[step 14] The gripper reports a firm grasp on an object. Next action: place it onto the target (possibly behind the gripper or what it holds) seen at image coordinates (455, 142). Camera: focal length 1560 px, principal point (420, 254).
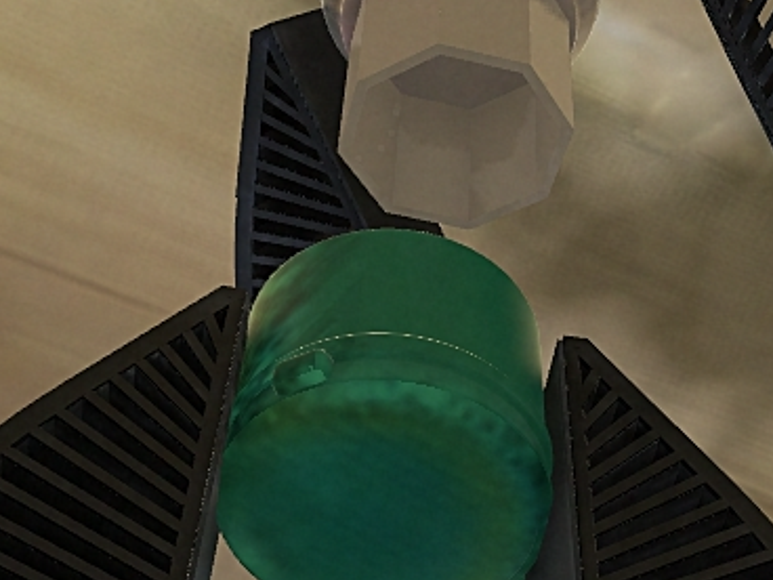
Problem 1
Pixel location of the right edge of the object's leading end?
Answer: (541, 355)
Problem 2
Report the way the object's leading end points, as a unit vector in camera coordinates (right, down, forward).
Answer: [0.03, -0.59, 0.81]
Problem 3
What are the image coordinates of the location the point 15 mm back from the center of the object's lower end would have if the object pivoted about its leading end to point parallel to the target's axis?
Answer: (386, 450)
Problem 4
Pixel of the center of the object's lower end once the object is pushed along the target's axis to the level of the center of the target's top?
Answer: (402, 215)
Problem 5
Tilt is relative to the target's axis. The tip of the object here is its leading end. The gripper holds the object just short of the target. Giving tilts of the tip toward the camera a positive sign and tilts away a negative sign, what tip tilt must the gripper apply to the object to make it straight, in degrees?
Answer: +6°
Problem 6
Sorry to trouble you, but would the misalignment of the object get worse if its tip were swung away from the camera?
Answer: Yes
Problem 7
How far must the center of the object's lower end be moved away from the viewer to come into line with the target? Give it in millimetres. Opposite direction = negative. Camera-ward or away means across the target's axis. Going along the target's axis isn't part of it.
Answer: -12.0
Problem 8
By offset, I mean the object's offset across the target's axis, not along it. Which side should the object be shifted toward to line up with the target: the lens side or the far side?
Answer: the lens side
